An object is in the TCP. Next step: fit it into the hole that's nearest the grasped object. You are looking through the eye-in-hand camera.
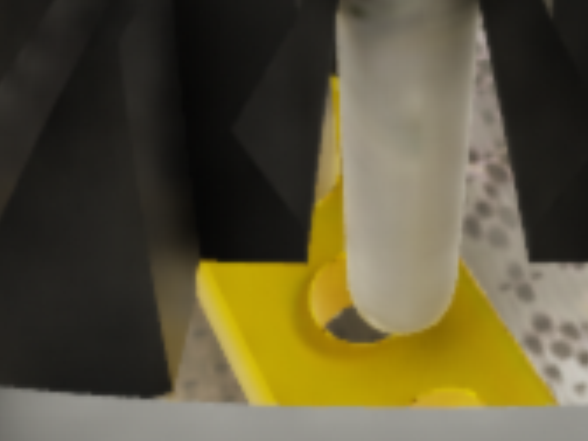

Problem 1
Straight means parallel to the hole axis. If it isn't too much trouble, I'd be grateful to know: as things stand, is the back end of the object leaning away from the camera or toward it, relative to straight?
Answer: Away

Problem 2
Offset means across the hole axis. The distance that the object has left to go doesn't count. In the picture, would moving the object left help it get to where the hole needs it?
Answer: Yes

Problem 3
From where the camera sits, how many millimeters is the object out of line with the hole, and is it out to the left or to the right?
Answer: 5.8 mm, to the right

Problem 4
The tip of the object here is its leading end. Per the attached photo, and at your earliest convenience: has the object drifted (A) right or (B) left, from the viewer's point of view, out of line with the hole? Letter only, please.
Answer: A

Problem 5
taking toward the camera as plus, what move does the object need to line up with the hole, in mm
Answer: -4.3 mm

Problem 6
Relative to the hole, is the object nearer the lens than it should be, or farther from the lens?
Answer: Nearer

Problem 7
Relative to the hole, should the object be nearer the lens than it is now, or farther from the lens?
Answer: Farther
